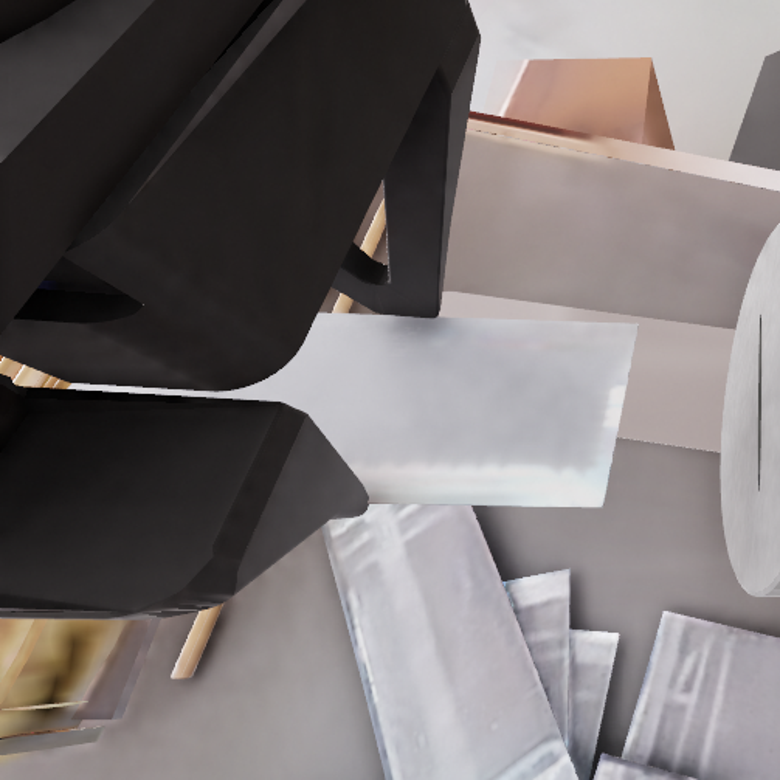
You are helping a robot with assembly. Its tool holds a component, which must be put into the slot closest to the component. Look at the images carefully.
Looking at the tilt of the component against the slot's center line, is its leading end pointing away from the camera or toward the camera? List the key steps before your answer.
If it were straight, the component would be seen about 89° from end-on
It's seen about 104° from end-on
Its back end leans 104 - 89 = 15° away from the camera, so its leading end points toward the camera
=> Toward
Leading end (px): (622,406)
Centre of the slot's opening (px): (759,395)
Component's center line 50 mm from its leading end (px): (404,400)
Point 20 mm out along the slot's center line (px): (682,387)
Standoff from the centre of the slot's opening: 33.6 mm
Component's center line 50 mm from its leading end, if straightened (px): (376,382)
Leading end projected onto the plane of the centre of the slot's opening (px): (759,419)
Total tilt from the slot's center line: 16°
